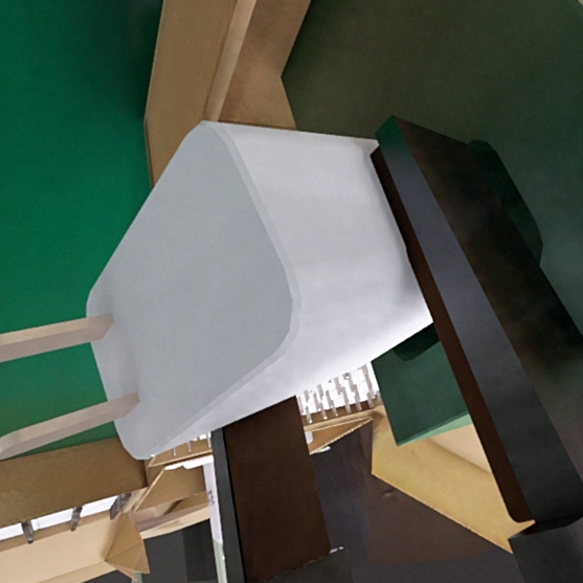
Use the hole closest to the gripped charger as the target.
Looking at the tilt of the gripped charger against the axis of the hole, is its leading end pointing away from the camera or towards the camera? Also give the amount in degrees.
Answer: 18° away
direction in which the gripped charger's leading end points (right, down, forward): [0.66, -0.06, 0.75]
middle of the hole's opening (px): [434, 261]
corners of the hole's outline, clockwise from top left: [481, 124], [557, 259], [398, 369], [361, 262]
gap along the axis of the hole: 9 mm
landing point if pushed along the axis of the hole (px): [427, 263]
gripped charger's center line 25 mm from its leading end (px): [301, 284]

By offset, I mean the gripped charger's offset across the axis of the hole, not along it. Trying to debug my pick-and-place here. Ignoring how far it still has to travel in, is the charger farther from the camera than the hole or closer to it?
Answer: Farther

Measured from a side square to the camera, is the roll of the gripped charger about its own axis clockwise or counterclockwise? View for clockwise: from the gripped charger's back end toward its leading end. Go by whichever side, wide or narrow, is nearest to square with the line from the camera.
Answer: counterclockwise
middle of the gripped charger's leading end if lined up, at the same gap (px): [398, 263]
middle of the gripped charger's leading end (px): [391, 265]

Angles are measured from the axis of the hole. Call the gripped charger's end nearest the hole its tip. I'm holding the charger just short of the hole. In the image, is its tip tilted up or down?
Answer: Up

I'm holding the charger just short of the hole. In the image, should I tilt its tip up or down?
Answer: Down
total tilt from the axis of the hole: 18°
